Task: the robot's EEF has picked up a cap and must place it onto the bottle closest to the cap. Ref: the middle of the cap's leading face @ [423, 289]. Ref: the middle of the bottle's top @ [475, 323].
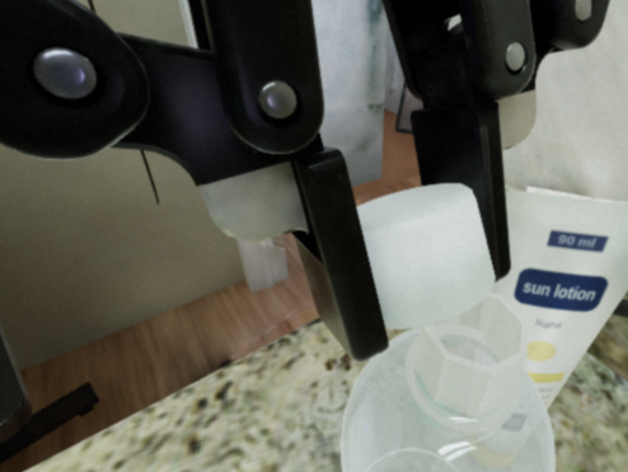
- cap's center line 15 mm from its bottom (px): [405, 221]
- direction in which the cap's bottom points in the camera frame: [0.26, 0.94, 0.20]
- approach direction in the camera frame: [-0.05, 0.83, 0.55]
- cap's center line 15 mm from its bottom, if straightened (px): [432, 230]
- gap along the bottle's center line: 8.9 mm
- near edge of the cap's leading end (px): [399, 330]

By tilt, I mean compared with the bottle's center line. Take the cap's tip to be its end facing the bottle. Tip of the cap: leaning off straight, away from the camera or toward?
Toward

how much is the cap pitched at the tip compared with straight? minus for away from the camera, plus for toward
+16°
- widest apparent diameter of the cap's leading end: 143 px
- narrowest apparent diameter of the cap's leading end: 62 px

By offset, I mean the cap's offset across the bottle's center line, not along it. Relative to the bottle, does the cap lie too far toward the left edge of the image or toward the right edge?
It lies too far toward the left edge.

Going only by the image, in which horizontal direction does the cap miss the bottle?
Leftward

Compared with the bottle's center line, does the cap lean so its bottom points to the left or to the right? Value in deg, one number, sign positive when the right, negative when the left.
23
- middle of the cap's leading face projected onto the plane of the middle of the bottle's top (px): [419, 318]
